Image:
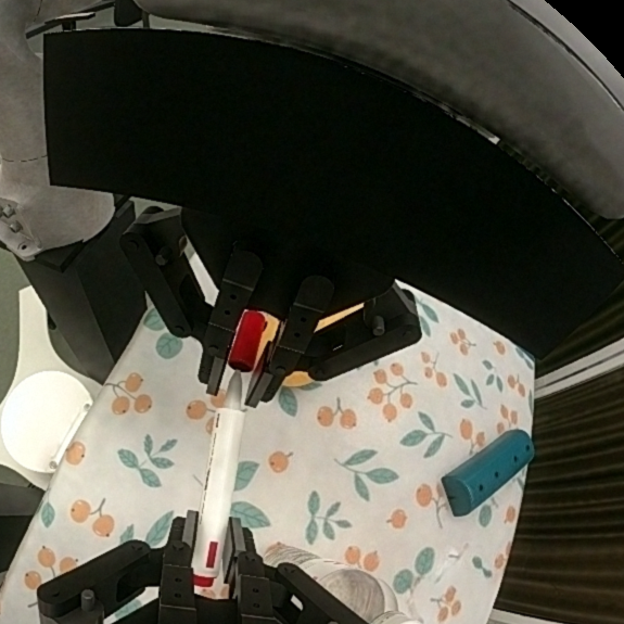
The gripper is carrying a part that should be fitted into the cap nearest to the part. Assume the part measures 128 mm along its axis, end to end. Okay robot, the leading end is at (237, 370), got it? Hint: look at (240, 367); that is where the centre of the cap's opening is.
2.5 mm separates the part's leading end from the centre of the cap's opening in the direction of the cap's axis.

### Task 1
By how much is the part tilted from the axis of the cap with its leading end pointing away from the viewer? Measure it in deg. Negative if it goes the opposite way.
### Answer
-4

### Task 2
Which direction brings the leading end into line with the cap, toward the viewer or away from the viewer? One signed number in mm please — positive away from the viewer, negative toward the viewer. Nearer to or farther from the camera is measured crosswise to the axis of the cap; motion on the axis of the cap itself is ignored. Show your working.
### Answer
Leading end at (237, 370), cap at (240, 367)
Gap along the axis ≈ 2.5 mm
Pushed straight in, it lands at (238, 366)
Its miss has a component of 0.4 px toward the viewer
Scale that way ≈ 0.65 px/mm
Offset = 0.4 / 0.65 = 0.6 mm
Final answer: 0.6
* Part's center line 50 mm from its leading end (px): (224, 452)
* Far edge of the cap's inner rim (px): (238, 371)
